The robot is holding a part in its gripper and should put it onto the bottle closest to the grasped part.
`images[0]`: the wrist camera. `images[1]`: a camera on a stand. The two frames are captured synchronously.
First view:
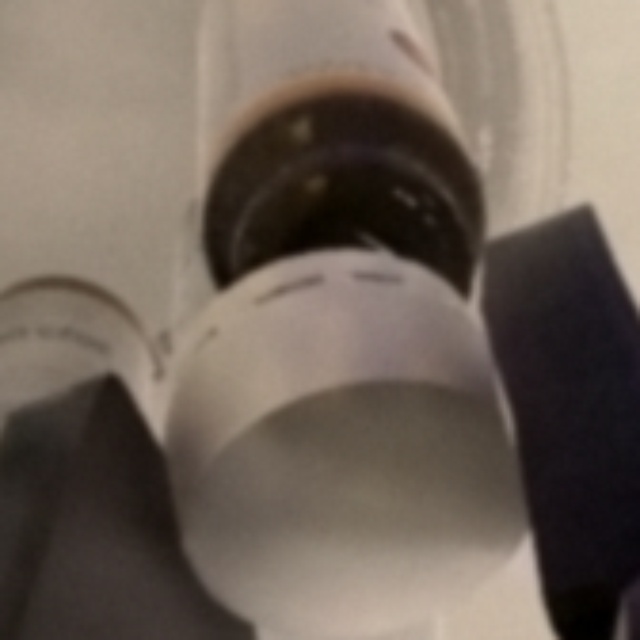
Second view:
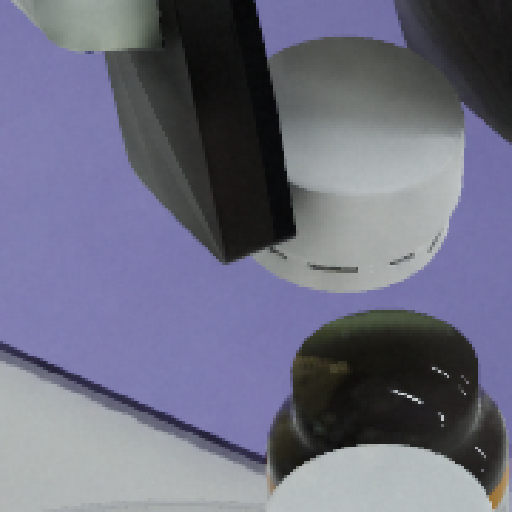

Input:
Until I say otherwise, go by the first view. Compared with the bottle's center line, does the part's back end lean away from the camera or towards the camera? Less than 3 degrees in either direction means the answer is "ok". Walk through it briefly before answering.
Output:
Leading end at [328, 380]
10 mm back along its center line: [355, 482]
If it were straight, that would be at [340, 464]
The difference has a component of 20.9 px away from the camera
At about 13.76 px/mm, that's 20.9 / 13.76 = 1.5 mm
Its back end leans asin(1.5 / 10) = 9° that way, so its leading end points towards the camera
Answer: Away

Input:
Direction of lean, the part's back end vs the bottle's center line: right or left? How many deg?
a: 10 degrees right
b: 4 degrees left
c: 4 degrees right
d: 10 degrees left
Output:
c

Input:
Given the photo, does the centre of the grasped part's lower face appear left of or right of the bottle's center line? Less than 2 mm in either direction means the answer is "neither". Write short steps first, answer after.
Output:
Leading end at [328, 380], bottle at [355, 282]
Gap along the axis ≈ 18.4 mm
Pushed straight on, it lands at [309, 258]
Its miss has a component of 41.0 px left
Scale that way ≈ 13.14 px/mm
Offset = 41.0 / 13.14 = 3.1 mm
Answer: Left

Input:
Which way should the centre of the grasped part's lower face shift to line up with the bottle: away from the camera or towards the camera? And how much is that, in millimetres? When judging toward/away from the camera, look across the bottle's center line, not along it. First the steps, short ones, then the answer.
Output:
The first view: leading end at [328, 380], bottle at [355, 282]
The second view: leading end at [339, 213], bottle at [384, 369]
Let g be the gap along the axis, d the offset away from the first view's camera, and s the offset to the right in the first view
s ≈ -3.1 mm
In the first view it looks 5.9 mm out along the axis: 0.46 g + 0.89 d + 0.03 s = 5.9
In the second view it looks 15.0 mm out along the axis: 0.75 g - 0.64 d + 0.17 s = 15.0
Solving: g = 18.4 mm, d = -2.8 mm
Answer: Away, 2.8 mm
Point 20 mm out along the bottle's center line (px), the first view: [384, 419]
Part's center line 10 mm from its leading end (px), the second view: [347, 139]
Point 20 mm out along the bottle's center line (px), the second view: [378, 210]
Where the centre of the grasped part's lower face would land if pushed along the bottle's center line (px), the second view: [346, 358]
